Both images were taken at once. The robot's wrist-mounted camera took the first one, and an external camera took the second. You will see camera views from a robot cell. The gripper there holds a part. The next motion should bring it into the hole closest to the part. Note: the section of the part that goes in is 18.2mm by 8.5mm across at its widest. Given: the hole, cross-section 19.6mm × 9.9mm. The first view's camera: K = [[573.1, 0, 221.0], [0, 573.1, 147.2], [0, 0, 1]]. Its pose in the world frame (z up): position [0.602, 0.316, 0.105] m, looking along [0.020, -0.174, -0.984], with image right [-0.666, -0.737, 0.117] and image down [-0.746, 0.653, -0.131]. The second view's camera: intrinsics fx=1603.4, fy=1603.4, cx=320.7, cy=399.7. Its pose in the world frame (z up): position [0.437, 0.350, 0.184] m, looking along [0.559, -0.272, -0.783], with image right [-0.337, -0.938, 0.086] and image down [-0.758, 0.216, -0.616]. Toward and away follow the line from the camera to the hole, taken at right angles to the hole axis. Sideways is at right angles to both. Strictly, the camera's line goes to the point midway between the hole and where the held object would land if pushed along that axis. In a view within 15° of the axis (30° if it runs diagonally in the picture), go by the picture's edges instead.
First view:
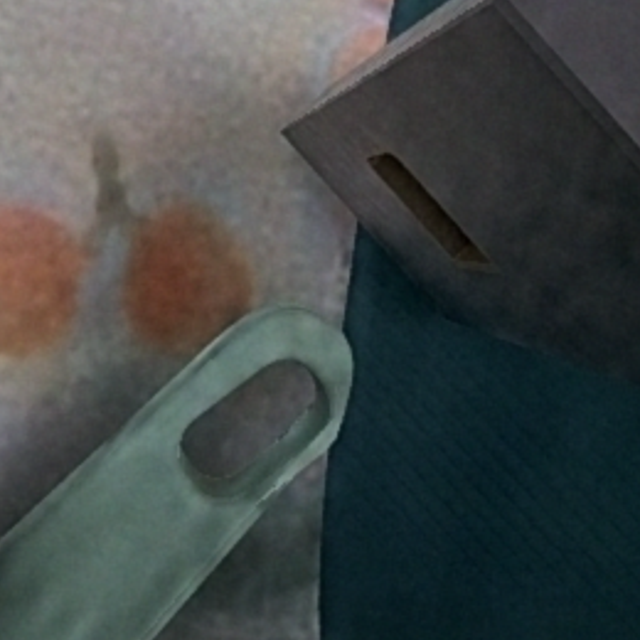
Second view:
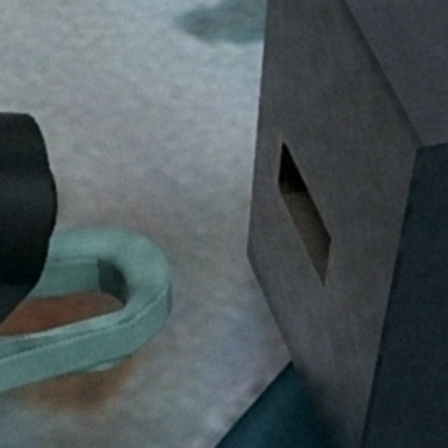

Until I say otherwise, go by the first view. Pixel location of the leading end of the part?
(332, 323)
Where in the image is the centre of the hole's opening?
(424, 208)
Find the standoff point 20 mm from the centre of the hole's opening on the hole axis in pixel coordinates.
(321, 310)
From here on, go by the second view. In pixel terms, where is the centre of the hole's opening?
(303, 211)
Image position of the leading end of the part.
(169, 276)
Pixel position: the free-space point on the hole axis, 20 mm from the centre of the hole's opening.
(160, 239)
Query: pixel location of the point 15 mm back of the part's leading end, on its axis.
(58, 301)
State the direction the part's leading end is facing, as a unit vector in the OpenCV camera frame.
[0.94, -0.24, 0.26]
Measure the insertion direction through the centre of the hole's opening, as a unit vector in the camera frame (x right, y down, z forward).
[0.94, -0.22, 0.27]
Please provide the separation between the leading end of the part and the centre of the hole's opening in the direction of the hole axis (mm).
19.7 mm
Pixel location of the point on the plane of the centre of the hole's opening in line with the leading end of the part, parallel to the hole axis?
(309, 247)
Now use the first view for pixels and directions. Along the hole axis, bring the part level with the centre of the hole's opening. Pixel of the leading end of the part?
(428, 226)
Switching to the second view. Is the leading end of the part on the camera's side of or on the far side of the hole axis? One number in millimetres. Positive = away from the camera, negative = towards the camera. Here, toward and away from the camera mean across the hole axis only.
0.5
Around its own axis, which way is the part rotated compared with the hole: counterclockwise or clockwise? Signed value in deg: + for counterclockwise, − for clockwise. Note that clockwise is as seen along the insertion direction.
1
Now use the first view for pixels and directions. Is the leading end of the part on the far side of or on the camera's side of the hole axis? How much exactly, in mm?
Far side, 4.5 mm
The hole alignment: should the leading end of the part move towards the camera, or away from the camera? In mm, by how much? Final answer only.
Towards, 4.5 mm
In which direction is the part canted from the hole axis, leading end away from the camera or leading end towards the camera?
Towards
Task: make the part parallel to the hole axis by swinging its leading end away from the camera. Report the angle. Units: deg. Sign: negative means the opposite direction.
2
